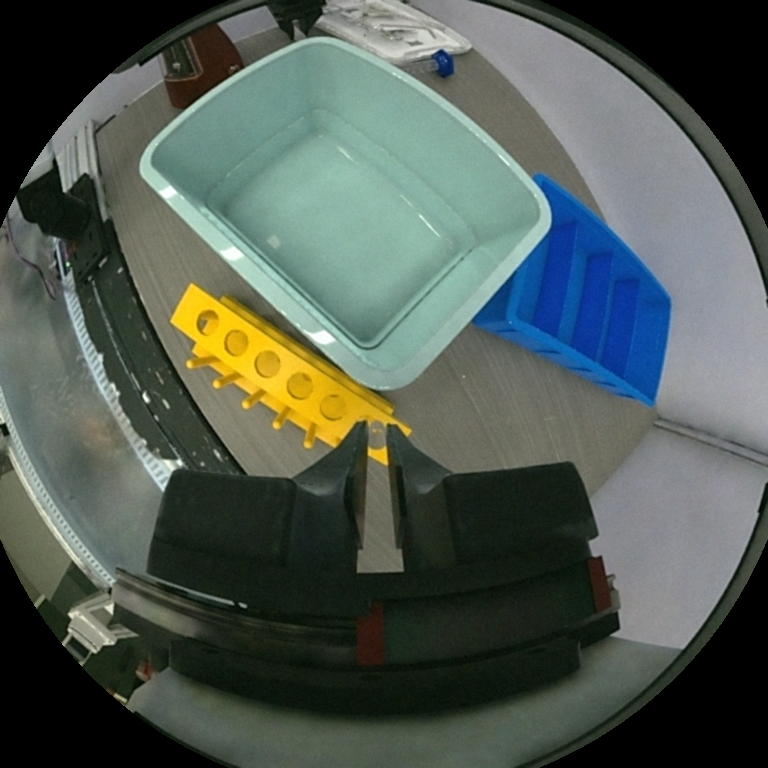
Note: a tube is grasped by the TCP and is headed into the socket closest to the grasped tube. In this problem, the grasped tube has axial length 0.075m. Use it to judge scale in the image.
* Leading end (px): (377, 427)
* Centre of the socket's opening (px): (366, 428)
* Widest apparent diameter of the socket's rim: 26 px
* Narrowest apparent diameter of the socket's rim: 25 px
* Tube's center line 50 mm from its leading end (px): (376, 433)
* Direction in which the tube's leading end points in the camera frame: [-0.02, 0.07, 1.00]
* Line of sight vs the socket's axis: 18.7 degrees
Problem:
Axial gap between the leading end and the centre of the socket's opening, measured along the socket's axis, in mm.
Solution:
Hard to tell from this far: roughly 0 to 22 mm. A closer look would settle it.
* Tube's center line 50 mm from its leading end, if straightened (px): (388, 451)
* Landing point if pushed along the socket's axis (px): (374, 421)
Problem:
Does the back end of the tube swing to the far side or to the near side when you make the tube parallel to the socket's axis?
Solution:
Far side
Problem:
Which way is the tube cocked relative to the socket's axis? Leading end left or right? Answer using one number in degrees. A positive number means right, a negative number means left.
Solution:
3.0
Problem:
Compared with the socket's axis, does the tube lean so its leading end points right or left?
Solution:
Right
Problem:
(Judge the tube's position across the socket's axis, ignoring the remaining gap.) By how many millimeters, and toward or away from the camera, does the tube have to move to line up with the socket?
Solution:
2.6 mm away from the camera.
